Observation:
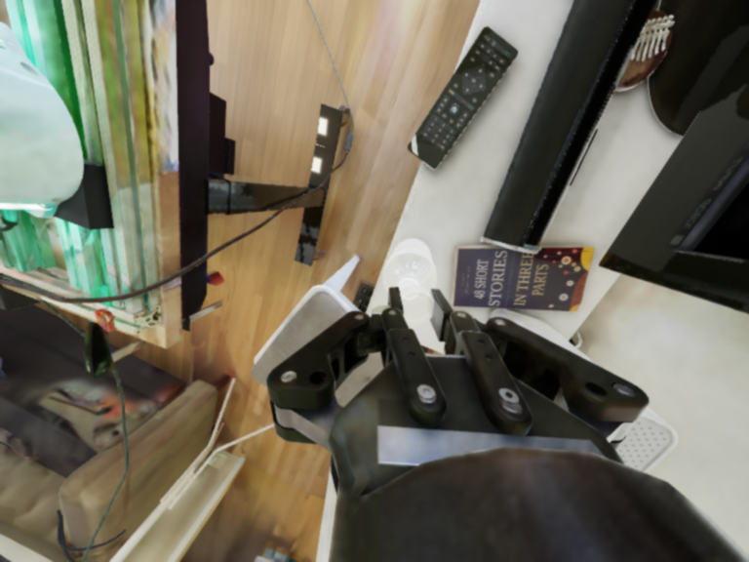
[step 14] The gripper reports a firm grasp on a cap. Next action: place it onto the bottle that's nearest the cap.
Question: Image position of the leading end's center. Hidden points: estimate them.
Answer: (413, 302)

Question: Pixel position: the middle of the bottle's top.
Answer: (408, 290)

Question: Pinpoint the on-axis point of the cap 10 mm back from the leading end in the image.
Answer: (415, 308)

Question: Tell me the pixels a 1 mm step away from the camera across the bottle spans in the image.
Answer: 0.9

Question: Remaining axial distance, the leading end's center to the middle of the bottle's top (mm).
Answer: Can't tell exactly from this far: probably 47 to 70 mm. A closer look would help.

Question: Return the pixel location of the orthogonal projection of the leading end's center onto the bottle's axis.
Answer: (406, 313)

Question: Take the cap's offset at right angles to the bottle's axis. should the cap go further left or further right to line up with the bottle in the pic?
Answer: further left

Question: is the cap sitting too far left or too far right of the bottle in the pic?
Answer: too far right

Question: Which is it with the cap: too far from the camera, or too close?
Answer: Too close to the camera, 9.2 mm.
